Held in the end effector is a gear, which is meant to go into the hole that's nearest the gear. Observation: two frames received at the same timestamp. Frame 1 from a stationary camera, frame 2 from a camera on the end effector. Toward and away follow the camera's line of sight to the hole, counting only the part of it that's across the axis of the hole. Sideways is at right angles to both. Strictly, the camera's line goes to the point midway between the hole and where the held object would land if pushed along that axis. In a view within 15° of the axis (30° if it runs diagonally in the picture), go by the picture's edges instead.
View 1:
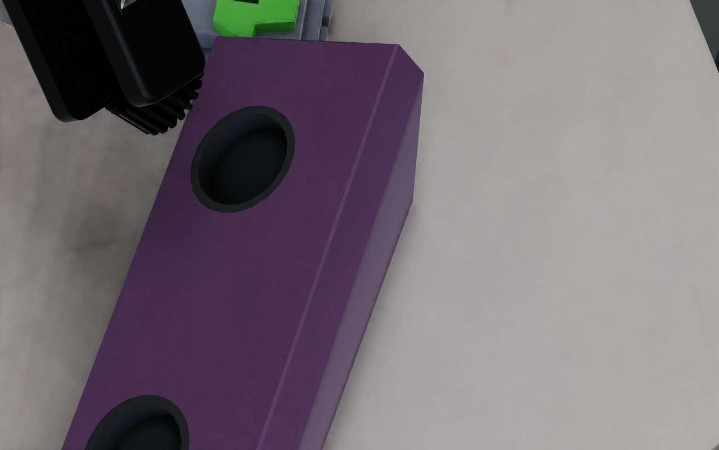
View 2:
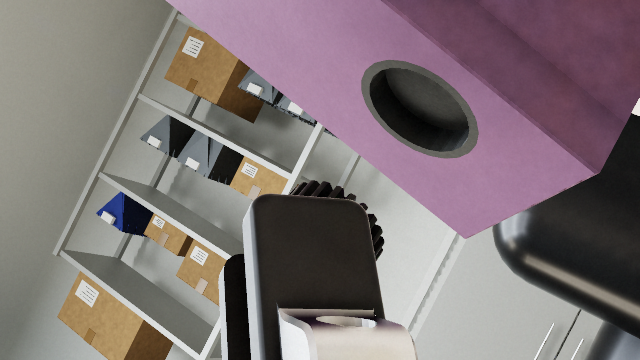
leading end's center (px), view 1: (170, 93)
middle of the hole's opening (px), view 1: (242, 158)
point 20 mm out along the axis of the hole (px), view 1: (199, 119)
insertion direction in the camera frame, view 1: [0.46, 0.44, 0.78]
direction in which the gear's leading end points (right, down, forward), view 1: [0.64, 0.40, 0.65]
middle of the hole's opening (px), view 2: (417, 111)
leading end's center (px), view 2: (336, 222)
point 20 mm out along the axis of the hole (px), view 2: (370, 177)
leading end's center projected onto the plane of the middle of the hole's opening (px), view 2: (416, 111)
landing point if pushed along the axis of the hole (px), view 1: (242, 159)

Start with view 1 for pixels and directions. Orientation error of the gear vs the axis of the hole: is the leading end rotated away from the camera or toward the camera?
toward

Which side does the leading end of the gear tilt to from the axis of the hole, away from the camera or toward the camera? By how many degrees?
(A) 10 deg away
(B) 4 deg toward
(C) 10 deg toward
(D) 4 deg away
C

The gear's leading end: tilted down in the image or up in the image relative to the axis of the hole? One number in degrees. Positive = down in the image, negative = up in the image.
-8

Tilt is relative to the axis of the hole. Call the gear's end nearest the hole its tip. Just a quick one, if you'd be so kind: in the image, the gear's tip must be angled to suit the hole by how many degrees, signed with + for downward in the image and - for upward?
+8°

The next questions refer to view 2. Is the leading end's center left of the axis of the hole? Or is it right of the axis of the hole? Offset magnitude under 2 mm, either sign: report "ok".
ok
